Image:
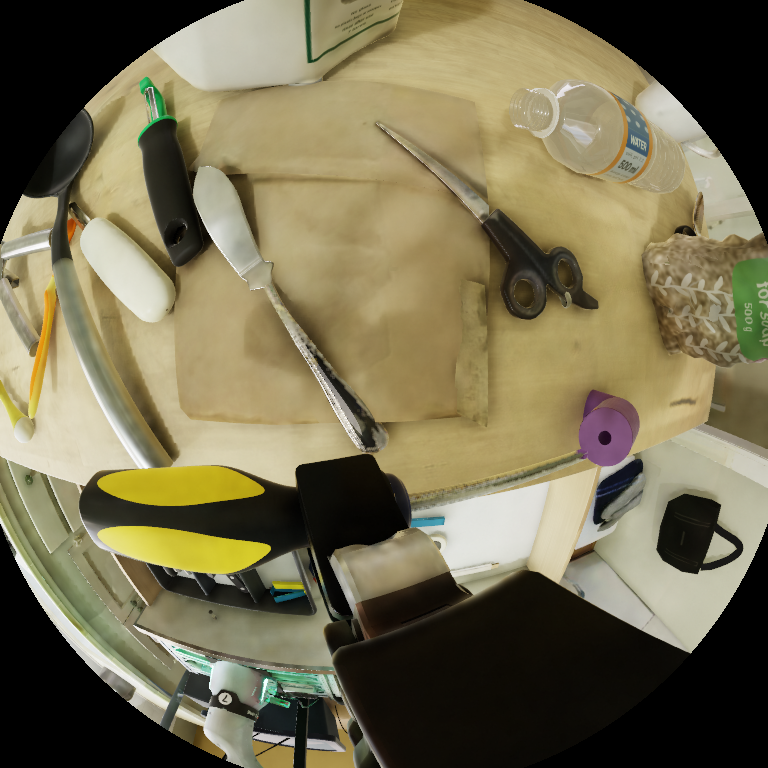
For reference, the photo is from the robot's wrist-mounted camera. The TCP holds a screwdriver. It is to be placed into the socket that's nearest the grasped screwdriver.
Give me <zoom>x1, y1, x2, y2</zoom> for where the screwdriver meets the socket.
<zoom>540, 400, 640, 500</zoom>
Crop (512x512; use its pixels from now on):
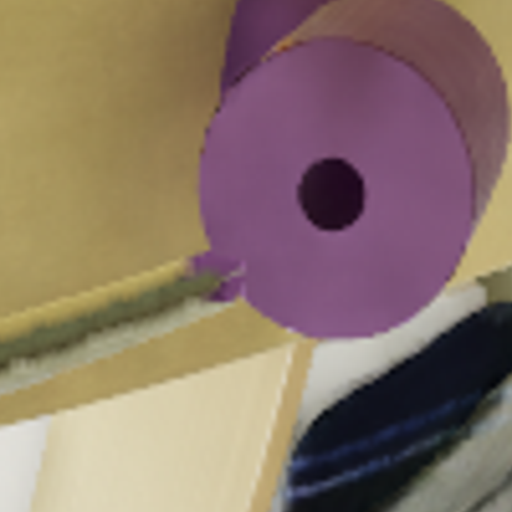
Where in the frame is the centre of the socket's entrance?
(331,194)
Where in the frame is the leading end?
(237,271)
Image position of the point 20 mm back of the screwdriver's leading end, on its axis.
(133,311)
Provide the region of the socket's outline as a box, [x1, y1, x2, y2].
[298, 157, 365, 231]
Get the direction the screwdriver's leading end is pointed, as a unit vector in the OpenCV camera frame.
[0.94, -0.01, 0.34]
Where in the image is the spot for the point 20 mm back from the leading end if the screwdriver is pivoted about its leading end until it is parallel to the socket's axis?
(167,346)
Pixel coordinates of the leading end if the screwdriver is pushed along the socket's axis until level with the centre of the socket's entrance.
(291,211)
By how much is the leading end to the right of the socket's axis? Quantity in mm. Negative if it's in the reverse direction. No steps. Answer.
-4.2
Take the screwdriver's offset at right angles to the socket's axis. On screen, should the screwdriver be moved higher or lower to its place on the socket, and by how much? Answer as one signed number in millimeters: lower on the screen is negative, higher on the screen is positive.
+3.4 mm
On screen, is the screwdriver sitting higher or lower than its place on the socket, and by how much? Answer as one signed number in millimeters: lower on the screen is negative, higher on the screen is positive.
-3.4 mm
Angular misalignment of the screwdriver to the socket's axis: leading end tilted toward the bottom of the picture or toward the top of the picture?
Down
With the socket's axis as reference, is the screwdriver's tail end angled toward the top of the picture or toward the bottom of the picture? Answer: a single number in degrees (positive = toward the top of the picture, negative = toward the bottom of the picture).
5
